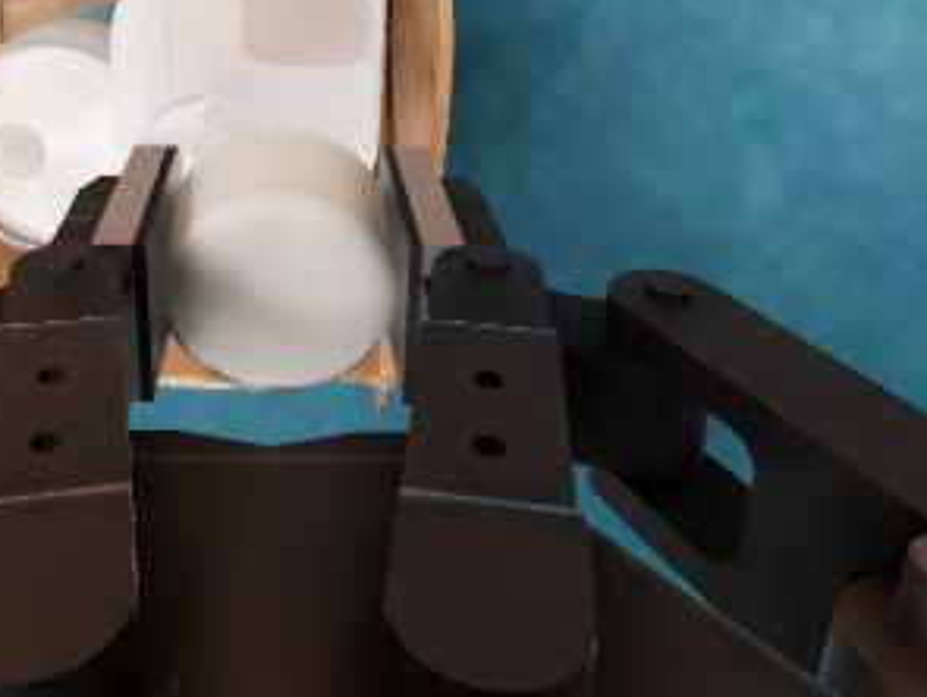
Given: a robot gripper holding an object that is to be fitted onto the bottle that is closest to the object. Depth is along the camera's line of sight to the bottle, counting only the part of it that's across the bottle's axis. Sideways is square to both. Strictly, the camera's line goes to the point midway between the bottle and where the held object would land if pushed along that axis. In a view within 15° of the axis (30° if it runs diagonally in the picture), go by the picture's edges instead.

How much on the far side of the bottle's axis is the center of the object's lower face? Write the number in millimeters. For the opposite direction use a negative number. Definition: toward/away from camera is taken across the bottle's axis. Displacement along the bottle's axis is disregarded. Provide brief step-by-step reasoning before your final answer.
Leading end at (280, 224), bottle at (198, 197)
Gap along the axis ≈ 13.5 mm
Pushed straight on, it lands at (290, 195)
Its miss has a component of 40.1 px toward the camera
Scale that way ≈ 5.72 px/mm
Offset = 40.1 / 5.72 = 7.0 mm
Final answer: -7.0
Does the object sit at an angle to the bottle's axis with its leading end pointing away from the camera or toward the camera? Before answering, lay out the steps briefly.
Leading end at (280, 224)
20 mm back along its center line: (278, 299)
If it were straight, that would be at (263, 277)
The difference has a component of 14.7 px away from the camera
At about 6.92 px/mm, that's 14.7 / 6.92 = 2.1 mm
Its back end leans asin(2.1 / 20) = 6° that way, so its leading end points toward the camera
Final answer: Toward
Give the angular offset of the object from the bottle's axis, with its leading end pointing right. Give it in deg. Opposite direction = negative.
-9
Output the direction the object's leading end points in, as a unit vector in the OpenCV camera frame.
[0.02, -0.43, 0.90]
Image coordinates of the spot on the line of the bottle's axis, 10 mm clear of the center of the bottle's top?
(186, 218)
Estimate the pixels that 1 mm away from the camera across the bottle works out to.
5.7
